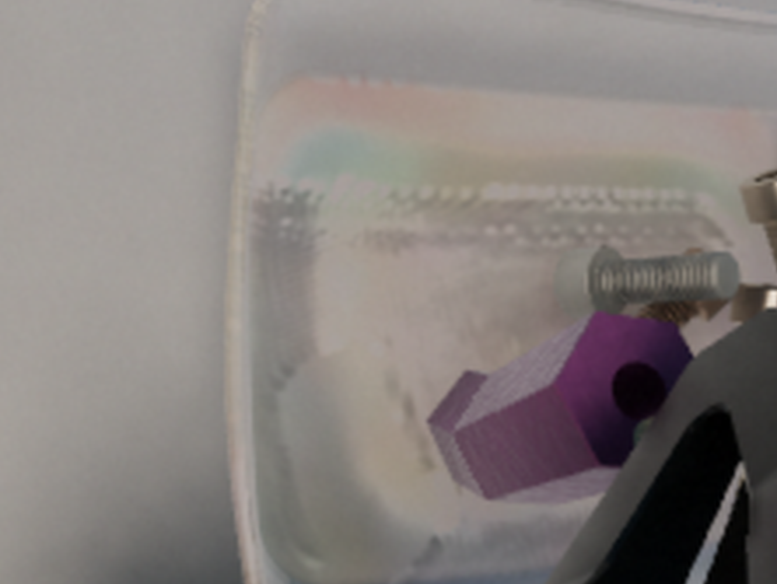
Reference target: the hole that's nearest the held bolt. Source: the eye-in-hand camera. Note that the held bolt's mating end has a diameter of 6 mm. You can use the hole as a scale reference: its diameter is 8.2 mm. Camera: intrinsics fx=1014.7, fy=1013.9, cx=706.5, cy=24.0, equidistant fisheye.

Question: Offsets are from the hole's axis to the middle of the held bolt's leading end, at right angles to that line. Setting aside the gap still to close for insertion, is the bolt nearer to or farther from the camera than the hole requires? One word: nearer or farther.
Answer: nearer
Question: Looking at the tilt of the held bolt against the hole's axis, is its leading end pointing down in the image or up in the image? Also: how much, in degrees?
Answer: Hard to tell from this view: somewhere between 23 degrees up and 12 degrees down. I'd look again from closer, or from another side.
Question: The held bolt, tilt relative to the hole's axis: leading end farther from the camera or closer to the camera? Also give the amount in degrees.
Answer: Unclear from this view: somewhere between 18 degrees closer and 16 degrees farther. A closer look or another angle would help.
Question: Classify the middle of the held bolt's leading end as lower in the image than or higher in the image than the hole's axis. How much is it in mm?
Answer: 6.7 mm lower
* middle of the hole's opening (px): (639, 391)
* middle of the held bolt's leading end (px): (648, 442)
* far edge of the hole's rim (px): (664, 382)
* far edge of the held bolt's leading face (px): (665, 435)
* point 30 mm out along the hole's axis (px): (772, 331)
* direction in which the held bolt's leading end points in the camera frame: [-0.65, 0.46, 0.61]
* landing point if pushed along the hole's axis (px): (639, 445)
